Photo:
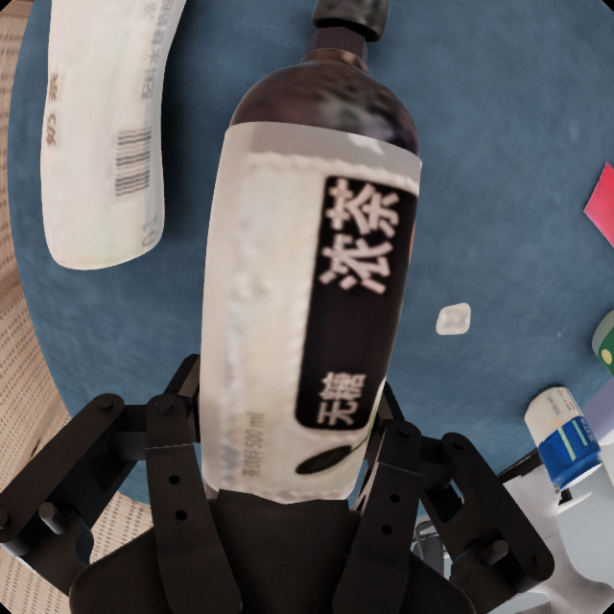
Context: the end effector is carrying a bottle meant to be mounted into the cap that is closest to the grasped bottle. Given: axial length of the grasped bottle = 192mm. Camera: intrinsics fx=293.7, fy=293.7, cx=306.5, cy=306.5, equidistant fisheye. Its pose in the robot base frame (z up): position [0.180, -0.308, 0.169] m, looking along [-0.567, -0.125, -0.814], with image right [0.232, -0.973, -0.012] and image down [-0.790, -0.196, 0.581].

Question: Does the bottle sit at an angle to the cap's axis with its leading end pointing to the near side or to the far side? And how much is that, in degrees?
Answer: Far side, 24°
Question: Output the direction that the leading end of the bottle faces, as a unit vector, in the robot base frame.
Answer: [0.91, 0.08, -0.41]
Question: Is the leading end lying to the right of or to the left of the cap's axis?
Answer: Left
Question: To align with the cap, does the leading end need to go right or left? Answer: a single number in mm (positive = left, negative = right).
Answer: -1.5
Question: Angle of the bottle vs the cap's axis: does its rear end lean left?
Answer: No
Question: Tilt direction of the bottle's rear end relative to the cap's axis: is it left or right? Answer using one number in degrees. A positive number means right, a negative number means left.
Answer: 5
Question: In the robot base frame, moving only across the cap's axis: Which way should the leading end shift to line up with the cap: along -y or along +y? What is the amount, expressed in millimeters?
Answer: -y, 1.5 mm
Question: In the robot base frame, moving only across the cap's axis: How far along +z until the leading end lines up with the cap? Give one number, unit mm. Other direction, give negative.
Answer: 0.1
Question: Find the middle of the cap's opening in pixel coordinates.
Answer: [346, 30]
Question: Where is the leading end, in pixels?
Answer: [338, 44]
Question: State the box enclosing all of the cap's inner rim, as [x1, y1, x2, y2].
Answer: [315, 17, 378, 41]
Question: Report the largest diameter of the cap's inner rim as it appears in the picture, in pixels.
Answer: 64 px
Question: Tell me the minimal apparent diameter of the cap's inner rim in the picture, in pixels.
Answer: 18 px
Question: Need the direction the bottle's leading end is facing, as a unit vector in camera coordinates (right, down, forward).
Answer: [0.14, -0.97, -0.20]
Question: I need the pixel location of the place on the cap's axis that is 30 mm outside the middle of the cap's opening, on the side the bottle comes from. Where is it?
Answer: [327, 95]
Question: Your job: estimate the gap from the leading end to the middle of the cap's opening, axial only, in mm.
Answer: 7.3 mm
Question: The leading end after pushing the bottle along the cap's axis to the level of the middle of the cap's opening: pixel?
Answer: [342, 29]
